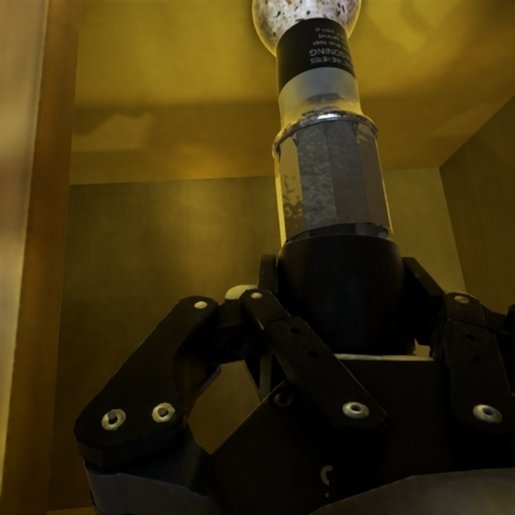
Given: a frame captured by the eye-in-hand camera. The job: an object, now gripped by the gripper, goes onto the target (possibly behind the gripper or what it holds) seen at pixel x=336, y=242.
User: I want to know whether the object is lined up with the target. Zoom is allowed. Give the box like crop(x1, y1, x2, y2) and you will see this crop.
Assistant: crop(250, 150, 500, 400)
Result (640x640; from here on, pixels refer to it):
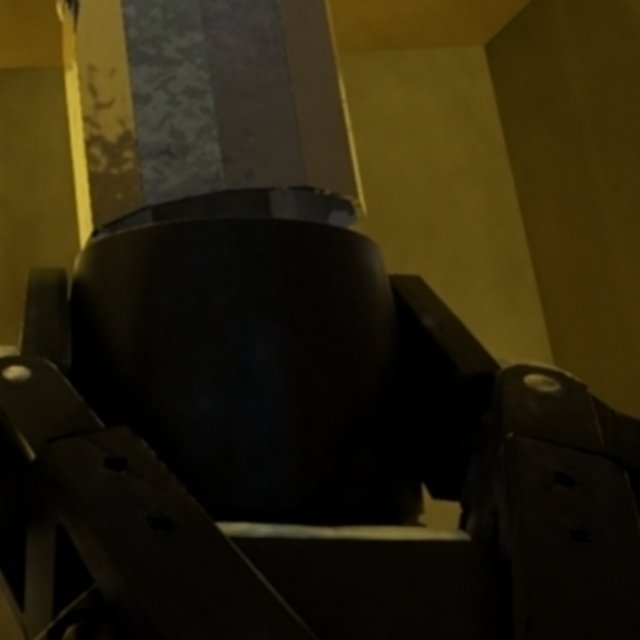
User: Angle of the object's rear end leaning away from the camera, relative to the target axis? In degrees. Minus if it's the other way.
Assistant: 0
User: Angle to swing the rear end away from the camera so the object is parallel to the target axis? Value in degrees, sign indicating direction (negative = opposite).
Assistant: 0
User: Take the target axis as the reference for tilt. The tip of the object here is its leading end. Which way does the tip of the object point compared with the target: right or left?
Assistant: Right
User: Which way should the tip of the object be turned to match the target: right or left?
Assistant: Left
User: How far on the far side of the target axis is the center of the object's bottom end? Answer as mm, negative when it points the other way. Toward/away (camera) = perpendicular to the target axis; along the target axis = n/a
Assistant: -6.2
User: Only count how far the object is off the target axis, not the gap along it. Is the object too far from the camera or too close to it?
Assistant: Too close to the camera, by 6.2 mm.
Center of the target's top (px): [220, 235]
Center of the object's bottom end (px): [223, 258]
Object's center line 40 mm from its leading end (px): [230, 496]
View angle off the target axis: 74°
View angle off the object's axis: 76°
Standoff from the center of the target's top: 5.8 mm
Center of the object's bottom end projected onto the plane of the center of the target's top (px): [219, 226]
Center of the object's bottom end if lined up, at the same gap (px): [224, 267]
